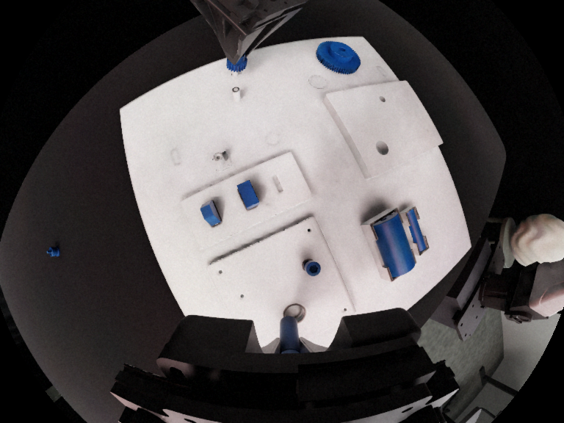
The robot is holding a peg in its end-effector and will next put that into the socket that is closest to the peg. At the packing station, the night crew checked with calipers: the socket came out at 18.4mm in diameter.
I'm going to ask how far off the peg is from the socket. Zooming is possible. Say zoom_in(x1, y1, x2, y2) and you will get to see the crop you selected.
zoom_in(260, 290, 360, 390)
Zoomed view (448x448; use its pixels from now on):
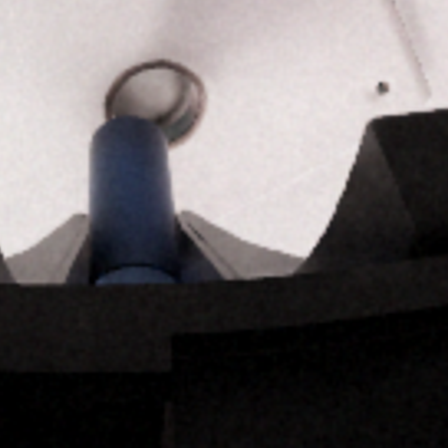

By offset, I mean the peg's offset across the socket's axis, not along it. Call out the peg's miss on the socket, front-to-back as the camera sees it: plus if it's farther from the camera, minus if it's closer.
+1.6 mm

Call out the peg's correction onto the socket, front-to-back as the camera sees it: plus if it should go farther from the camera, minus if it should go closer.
-1.6 mm

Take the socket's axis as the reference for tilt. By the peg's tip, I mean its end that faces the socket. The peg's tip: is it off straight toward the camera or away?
Toward, by 3°.

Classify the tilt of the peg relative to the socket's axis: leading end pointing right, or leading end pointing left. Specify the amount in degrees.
8° right

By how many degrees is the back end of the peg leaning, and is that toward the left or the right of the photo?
8°, toward the left.

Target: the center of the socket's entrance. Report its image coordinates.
[156, 107]

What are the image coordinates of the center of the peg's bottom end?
[128, 146]

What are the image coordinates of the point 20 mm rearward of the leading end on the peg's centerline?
[130, 201]

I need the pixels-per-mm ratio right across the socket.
4.7

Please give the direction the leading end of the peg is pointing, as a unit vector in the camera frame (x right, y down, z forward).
[0.01, -0.01, 1.00]

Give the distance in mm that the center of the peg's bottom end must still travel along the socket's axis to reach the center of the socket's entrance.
9.8 mm

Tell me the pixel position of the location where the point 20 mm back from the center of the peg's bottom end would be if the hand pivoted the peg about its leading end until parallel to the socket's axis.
[144, 191]

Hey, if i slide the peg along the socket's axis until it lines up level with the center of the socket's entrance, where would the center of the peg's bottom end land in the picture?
[121, 127]

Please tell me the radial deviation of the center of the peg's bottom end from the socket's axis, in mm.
8.6
